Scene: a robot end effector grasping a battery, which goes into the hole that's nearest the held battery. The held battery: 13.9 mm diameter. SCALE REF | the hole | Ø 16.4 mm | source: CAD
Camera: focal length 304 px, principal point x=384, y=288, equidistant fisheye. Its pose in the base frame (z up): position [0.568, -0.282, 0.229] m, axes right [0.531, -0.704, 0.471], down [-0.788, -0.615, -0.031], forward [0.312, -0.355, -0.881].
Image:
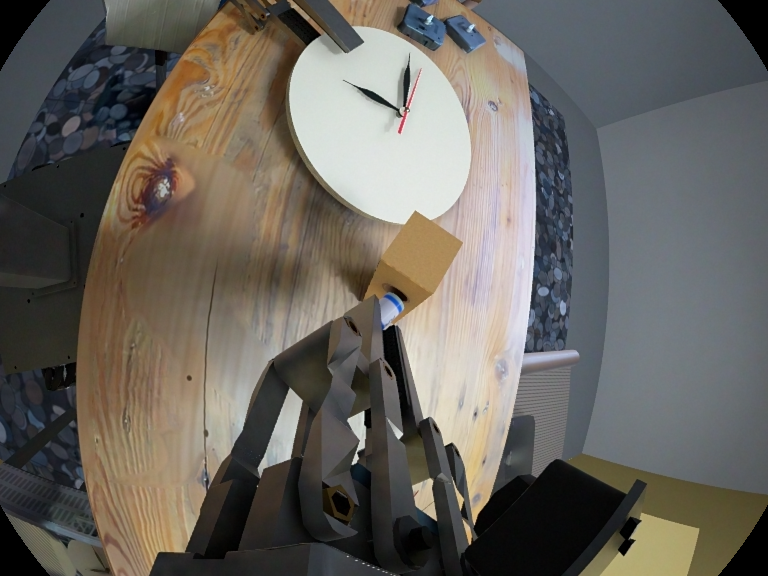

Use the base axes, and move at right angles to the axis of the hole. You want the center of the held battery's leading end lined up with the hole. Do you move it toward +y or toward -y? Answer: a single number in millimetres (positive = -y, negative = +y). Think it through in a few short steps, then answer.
Move to the right ≈ -2.5 mm, along [0.00, -0.91, 0.42]
Move away from the viewer ≈ -3.2 mm, along [0.00, -0.42, -0.91]
y: -2.5 × -0.91 + -3.2 × -0.42 = 3.6 mm
=> -3.6
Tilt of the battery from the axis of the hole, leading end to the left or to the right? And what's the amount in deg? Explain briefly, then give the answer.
Leading end at x=395, y=300
10 mm back along its center line: x=384, y=311
If it were straight, that would be at x=387, y=314
The difference has a component of 3.4 px to the left
At about 1.68 px/mm, that's 3.4 / 1.68 = 2.0 mm
Its rear end leans asin(2.0 / 10) = 12° that way, so its leading end points to the right
=> Right, 12°
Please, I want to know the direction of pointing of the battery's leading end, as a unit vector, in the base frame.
[0.97, -0.24, -0.03]
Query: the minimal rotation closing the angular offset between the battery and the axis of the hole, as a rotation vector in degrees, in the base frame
[0, -2, 14]
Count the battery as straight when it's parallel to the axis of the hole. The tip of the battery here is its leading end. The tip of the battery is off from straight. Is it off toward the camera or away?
away
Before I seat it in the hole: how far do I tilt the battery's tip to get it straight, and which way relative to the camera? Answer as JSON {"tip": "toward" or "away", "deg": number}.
{"tip": "toward", "deg": 7}
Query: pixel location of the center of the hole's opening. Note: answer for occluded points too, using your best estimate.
x=395, y=293
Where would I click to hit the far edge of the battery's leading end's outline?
x=393, y=304
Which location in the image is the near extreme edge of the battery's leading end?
x=398, y=296
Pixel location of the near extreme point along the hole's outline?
x=398, y=289
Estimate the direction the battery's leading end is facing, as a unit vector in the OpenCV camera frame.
[0.67, -0.62, 0.41]
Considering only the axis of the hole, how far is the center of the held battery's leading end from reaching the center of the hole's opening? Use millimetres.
2.9 mm
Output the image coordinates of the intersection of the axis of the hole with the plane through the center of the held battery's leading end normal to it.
x=393, y=297
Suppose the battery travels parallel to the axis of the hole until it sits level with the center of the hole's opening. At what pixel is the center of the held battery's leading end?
x=398, y=297
